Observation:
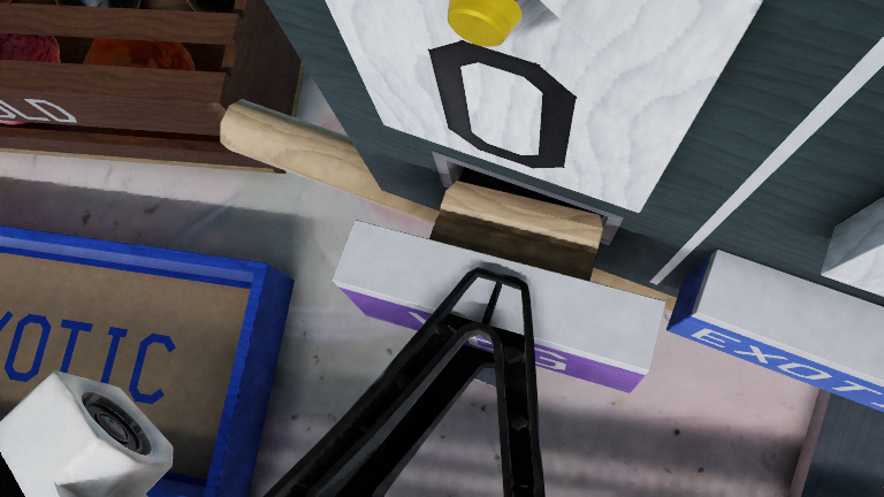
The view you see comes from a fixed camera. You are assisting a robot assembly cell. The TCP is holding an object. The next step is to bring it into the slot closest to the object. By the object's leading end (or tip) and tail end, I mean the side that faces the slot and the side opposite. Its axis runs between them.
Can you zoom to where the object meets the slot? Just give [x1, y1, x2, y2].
[370, 120, 680, 430]
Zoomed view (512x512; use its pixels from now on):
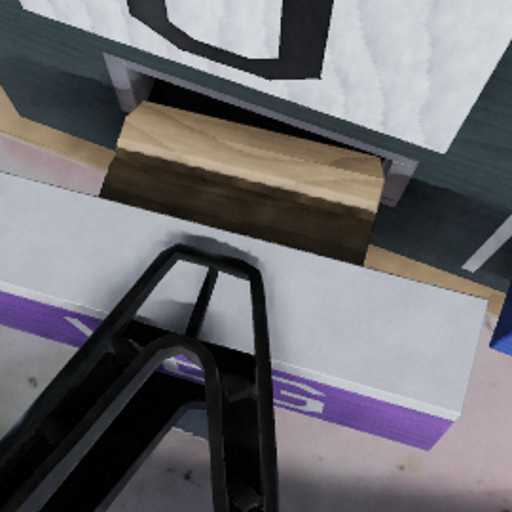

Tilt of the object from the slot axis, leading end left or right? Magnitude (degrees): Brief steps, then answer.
Leading end at (260,146)
30 mm back along its center line: (205,324)
If it were straight, that would be at (190,322)
The difference has a component of 14.8 px right
At about 6.63 px/mm, that's 14.8 / 6.63 = 2.2 mm
Its tail end leans asin(2.2 / 30) = 4° that way, so its leading end points left
So: left, 4°

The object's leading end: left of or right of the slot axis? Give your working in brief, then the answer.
Leading end at (260,146), slot at (255,133)
Gap along the axis ≈ 2.6 mm
Pushed straight in, it lands at (266,131)
Its miss has a component of 9.0 px right
Scale that way ≈ 6.3 px/mm
Offset = 9.0 / 6.3 = 1.4 mm
So: right

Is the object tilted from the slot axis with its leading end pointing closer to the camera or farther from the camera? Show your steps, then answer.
If it were straight, the object would be seen about 74° from end-on
It's seen about 68° from end-on
Its tail end leans 74 - 68 = 6° closer to the camera, so its leading end points farther from the camera
So: farther

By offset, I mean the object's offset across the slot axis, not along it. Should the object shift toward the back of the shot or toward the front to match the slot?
Toward the back

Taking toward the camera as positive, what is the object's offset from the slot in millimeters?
3.0 mm

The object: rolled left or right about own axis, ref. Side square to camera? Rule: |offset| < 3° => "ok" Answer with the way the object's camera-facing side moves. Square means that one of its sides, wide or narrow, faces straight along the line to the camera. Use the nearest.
left

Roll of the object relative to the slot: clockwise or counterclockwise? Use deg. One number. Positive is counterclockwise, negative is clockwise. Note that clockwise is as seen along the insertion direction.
+3

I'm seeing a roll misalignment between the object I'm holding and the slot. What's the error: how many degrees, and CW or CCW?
3° CCW

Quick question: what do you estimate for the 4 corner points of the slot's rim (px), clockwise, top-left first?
(128,68), (389,159), (374,193), (140,110)

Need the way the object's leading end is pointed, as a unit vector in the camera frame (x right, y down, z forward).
[0.31, -0.91, 0.28]
